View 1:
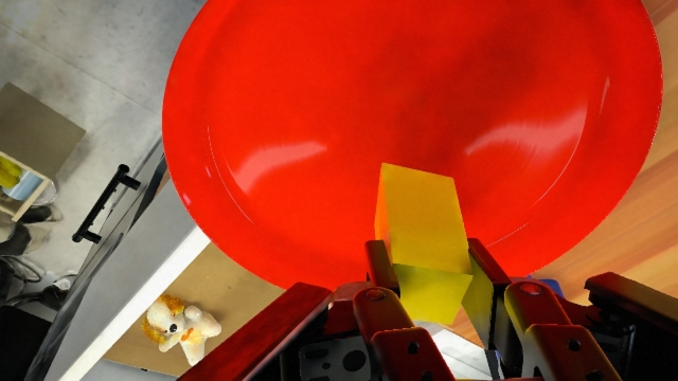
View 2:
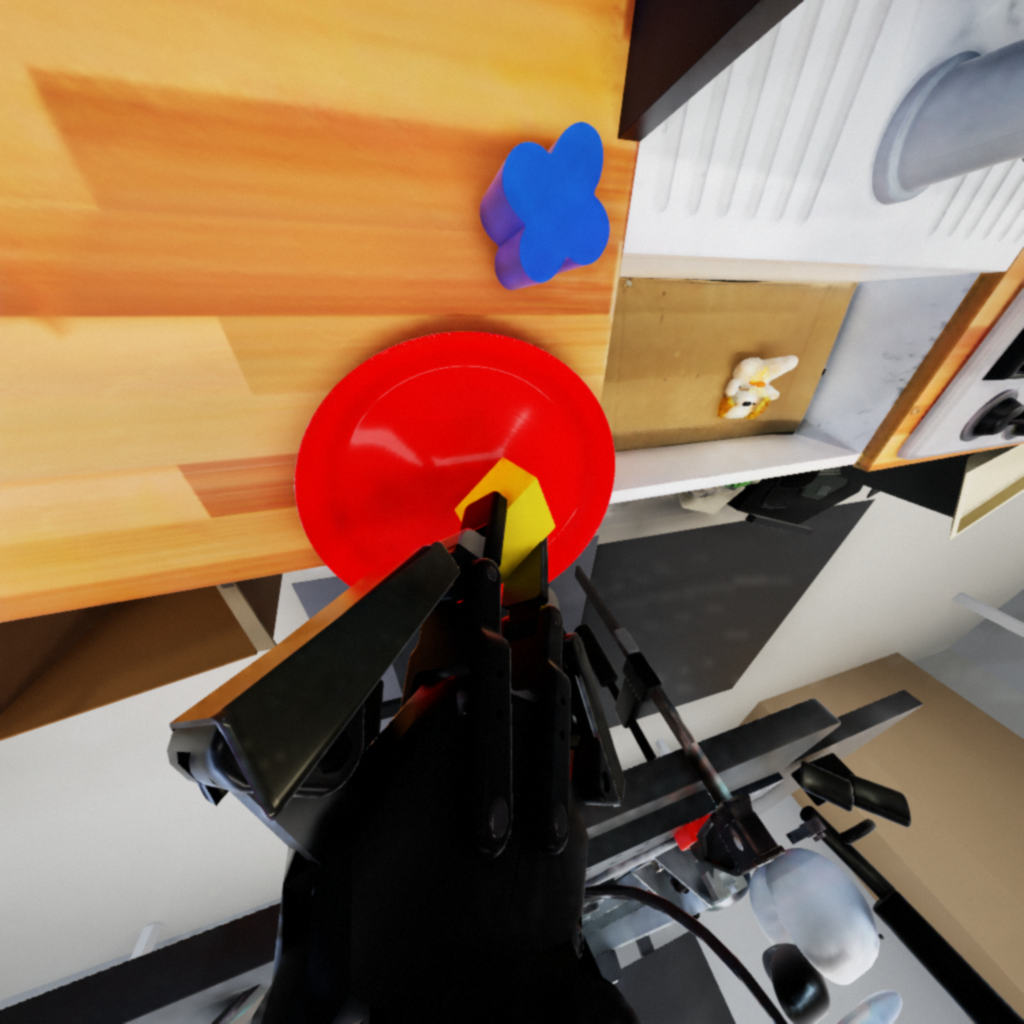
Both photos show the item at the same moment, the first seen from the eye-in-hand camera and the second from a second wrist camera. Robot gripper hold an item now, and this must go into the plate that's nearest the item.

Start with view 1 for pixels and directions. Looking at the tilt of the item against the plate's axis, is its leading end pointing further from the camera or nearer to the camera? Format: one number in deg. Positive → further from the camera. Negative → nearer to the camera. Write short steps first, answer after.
Leading end at (411, 202)
30 mm back along its center line: (421, 271)
If it were straight, that would be at (421, 262)
The difference has a component of 10.6 px further from the camera
At about 1.87 px/mm, that's 10.6 / 1.87 = 5.7 mm
Its back end leans asin(5.7 / 30) = 11° that way, so its leading end points nearer to the camera
Answer: -11
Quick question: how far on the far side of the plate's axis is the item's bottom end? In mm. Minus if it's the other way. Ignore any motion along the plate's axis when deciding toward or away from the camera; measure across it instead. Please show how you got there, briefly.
View 1: leading end at (411, 202), plate at (405, 169)
View 2: leading end at (489, 503), plate at (477, 509)
Let g be the gap along the axis, d the offset away from view 1's camera, and s the offset to the right in view 1
s ≈ 0.3 mm
In view 1 it looks 12.7 mm out along the axis: 0.63 g + 0.77 d = 12.7
In view 2 it looks -1.2 mm out along the axis: 0.55 g - 0.54 d - 0.64 s = -1.2
Solving: g = 8.0 mm, d = 10.0 mm
Answer: 10.0
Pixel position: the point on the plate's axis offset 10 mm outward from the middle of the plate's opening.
(407, 186)
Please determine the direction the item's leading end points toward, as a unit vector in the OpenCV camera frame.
[-0.03, -0.79, 0.62]
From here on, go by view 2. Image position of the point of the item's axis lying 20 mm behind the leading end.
(501, 517)
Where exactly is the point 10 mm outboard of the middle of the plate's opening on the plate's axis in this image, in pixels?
(480, 518)
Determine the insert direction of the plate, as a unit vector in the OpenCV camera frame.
[-0.27, -0.52, 0.81]
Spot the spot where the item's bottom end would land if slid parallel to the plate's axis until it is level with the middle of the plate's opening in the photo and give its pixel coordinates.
(486, 496)
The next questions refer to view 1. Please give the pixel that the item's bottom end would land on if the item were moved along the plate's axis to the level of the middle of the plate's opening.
(409, 188)
